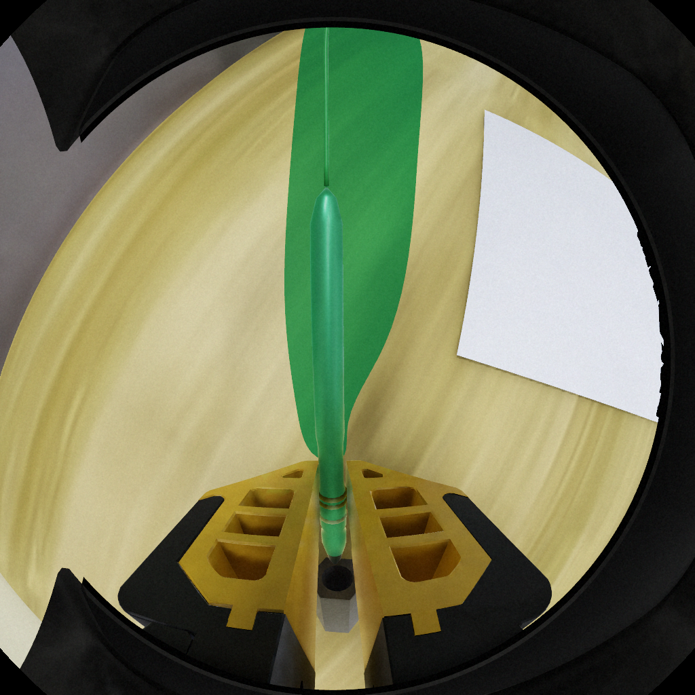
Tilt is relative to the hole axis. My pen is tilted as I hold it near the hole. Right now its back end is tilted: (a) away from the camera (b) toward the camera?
a
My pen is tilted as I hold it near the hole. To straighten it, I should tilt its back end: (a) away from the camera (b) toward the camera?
b
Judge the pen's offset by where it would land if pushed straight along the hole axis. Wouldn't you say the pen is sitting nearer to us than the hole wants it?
No
